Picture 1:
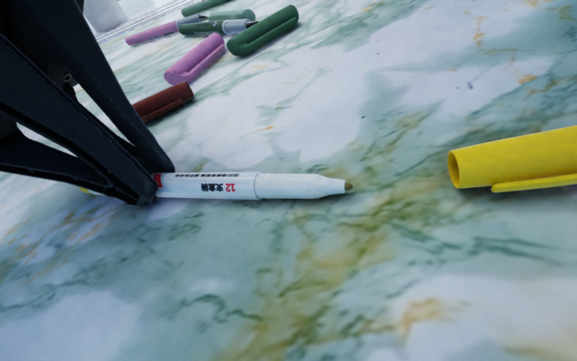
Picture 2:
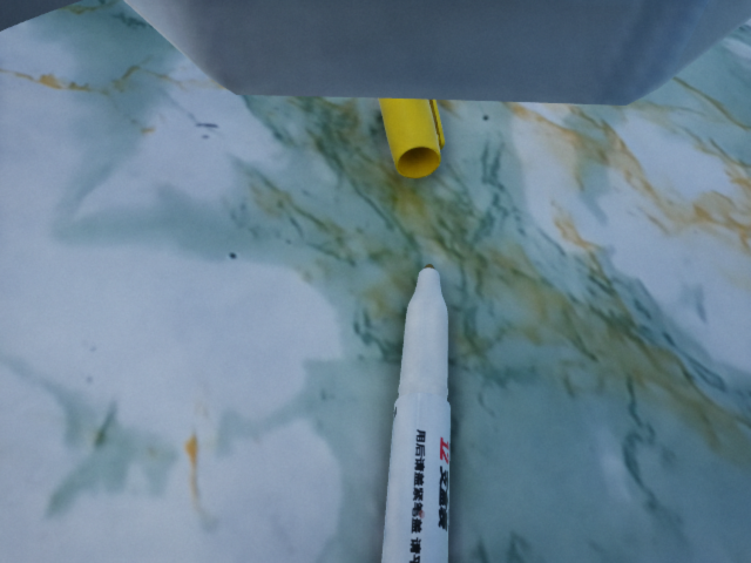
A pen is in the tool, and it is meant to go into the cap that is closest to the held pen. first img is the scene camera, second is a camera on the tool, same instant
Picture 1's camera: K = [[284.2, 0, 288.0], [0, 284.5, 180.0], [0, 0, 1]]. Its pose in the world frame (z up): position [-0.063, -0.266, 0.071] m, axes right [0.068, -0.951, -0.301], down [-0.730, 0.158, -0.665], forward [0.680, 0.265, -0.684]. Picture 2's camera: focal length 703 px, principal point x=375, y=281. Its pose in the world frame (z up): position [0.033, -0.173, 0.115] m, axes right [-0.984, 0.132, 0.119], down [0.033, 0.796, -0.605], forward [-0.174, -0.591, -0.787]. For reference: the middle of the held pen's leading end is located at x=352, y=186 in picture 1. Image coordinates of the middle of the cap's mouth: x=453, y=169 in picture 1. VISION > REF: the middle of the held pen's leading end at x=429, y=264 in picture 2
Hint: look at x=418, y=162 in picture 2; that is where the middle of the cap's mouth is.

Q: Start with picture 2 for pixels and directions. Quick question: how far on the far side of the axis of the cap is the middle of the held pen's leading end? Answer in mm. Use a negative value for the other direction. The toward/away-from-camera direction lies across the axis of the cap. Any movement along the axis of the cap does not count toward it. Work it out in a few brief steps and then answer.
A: Picture 2: leading end at x=429, y=264, cap at x=418, y=162
Picture 1: leading end at x=352, y=186, cap at x=453, y=169
Let g be the gap along the axis, d the offset away from picture 2's camera, and s the offset to the right in picture 2
s ≈ -2.6 mm
In picture 2 it looks 20.8 mm out along the axis: 0.71 g + 0.7 d + 0.01 s = 20.8
In picture 1 it looks 0.3 mm across the axis (down is positive): 0.87 d + 0.49 s = 0.3
Solving: g = 27.5 mm, d = 1.8 mm
=> 1.8
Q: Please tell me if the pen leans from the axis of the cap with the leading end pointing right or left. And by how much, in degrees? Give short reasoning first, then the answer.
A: Leading end at x=429, y=264
50 mm back along its center line: x=417, y=500
If it were straight, that would be at x=482, y=501
The difference has a component of 61.9 px left
At about 6.06 px/mm, that's 61.9 / 6.06 = 10.2 mm
Its rear end leans asin(10.2 / 50) = 12° that way, so its leading end points right
=> Right, 12°
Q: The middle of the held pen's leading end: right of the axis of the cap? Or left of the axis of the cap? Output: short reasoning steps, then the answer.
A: Leading end at x=429, y=264, cap at x=418, y=162
Gap along the axis ≈ 27.4 mm
Pushed straight in, it lands at x=408, y=170
Its miss has a component of 11.3 px left
Scale that way ≈ 4.38 px/mm
Offset = 11.3 / 4.38 = 2.6 mm
=> Left
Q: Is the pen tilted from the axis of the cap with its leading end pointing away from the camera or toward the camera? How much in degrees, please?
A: Away, 4°
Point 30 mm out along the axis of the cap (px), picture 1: x=343, y=187
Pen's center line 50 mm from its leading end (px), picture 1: x=221, y=185
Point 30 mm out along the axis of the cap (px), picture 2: x=442, y=266
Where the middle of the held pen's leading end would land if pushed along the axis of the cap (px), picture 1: x=450, y=171
